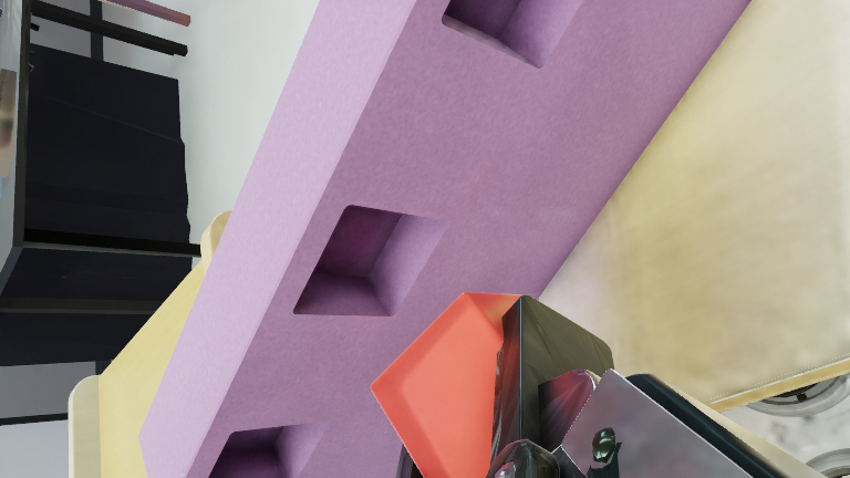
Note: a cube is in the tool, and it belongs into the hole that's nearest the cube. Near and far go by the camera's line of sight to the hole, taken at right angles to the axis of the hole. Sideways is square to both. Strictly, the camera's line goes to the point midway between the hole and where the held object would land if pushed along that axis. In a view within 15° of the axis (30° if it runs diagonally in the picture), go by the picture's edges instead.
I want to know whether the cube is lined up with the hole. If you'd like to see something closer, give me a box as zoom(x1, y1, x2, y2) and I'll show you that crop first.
zoom(170, 80, 530, 440)
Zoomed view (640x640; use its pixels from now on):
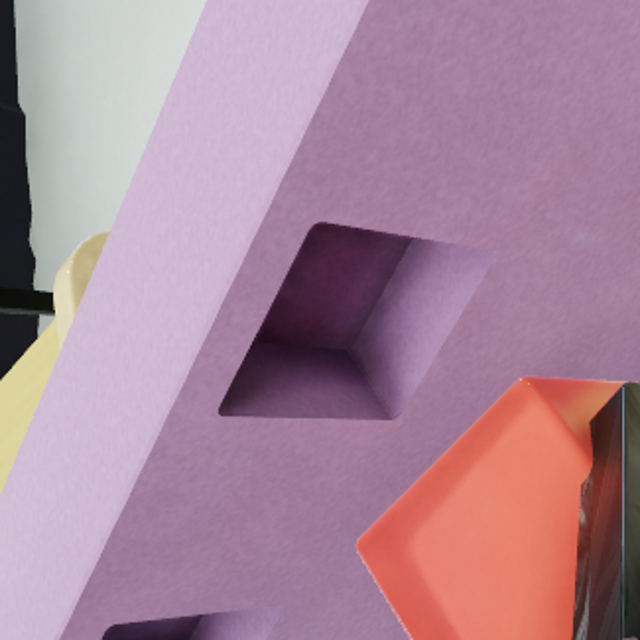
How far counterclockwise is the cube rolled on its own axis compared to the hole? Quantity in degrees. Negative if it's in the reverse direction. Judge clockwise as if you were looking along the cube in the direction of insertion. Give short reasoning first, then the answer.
Across its leading end, its midline runs from (421, 532) to (584, 374)
Matched to the hole, that would run from (434, 529) to (573, 375)
So it's rolled about 10° clockwise
So: -10
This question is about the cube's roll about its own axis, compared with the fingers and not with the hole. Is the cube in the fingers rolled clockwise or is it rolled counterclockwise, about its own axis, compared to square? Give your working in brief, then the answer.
Across its leading end, its midline runs from (421, 532) to (584, 374)
Square in the fingers, that would run from (435, 529) to (572, 375)
So it's rolled about 10° clockwise
So: Clockwise
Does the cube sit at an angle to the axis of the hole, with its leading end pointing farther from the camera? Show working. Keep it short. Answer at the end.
If it were straight, the cube would be seen about 59° from end-on
It's seen about 72° from end-on
Its back end leans 72 - 59 = 13° farther from the camera, so its leading end points closer to the camera
So: No
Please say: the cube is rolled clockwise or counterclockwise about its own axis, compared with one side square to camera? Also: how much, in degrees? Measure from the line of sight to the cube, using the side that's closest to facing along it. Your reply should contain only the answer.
Counterclockwise, 26°
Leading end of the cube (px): (500, 456)
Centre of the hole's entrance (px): (360, 331)
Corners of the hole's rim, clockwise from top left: (314, 220), (498, 251), (397, 420), (214, 416)
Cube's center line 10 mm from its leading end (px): (548, 524)
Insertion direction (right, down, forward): [-0.48, -0.60, 0.63]
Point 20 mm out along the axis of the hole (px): (429, 433)
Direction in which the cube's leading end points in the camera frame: [-0.54, -0.72, 0.45]
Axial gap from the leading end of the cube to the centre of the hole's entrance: 28.5 mm
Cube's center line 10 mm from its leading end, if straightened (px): (545, 518)
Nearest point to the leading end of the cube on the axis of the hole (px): (463, 482)
